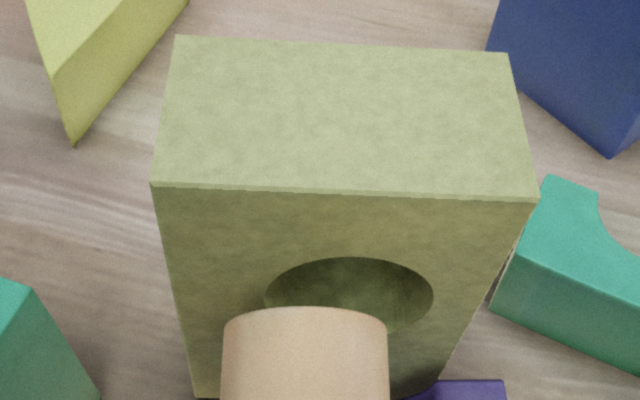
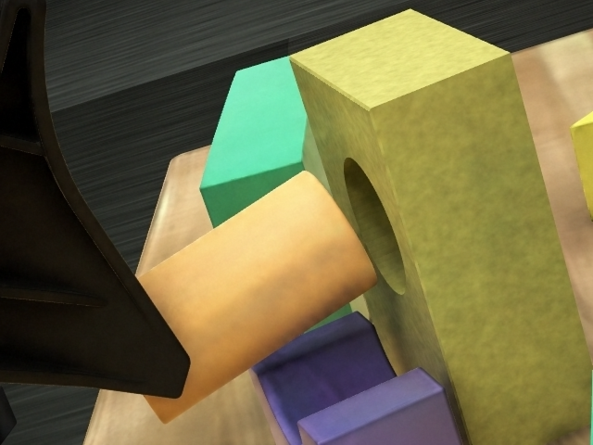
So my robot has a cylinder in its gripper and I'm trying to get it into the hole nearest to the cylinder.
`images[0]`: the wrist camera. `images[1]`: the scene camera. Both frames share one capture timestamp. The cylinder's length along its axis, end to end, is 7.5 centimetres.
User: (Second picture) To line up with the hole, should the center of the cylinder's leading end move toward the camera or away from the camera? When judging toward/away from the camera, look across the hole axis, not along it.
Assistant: toward

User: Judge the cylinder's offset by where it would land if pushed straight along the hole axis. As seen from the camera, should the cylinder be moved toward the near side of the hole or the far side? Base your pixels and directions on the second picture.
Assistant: near

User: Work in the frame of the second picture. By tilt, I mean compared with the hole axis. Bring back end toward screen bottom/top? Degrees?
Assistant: Toward screen top, 10°

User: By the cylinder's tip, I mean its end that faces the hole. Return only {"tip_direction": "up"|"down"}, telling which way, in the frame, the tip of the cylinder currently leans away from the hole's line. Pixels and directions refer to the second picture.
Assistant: {"tip_direction": "up"}

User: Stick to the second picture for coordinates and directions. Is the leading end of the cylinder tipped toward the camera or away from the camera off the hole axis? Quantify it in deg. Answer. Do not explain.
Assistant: toward, 4 degrees

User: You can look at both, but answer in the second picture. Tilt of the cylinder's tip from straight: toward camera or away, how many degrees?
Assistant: Toward, 4°

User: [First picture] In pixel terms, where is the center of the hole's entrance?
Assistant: x=347, y=302

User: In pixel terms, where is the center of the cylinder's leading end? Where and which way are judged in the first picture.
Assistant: x=304, y=328

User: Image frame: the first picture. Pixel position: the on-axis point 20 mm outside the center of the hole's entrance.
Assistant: x=349, y=381

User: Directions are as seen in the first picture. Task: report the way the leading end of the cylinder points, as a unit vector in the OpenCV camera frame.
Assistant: [0.01, -0.91, 0.42]

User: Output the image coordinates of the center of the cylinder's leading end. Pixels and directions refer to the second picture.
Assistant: x=341, y=226

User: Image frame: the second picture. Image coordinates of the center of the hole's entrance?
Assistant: x=374, y=226

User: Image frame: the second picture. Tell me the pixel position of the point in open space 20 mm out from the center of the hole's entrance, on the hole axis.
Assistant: x=311, y=252

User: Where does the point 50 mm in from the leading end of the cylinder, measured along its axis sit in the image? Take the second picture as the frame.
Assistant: x=198, y=317

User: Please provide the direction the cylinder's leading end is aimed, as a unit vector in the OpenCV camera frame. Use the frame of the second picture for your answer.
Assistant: [0.84, -0.53, 0.11]

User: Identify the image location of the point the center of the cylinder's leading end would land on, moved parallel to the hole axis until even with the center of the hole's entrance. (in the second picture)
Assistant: x=363, y=218

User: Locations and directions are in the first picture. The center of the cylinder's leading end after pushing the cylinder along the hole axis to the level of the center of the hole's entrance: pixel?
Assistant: x=305, y=302
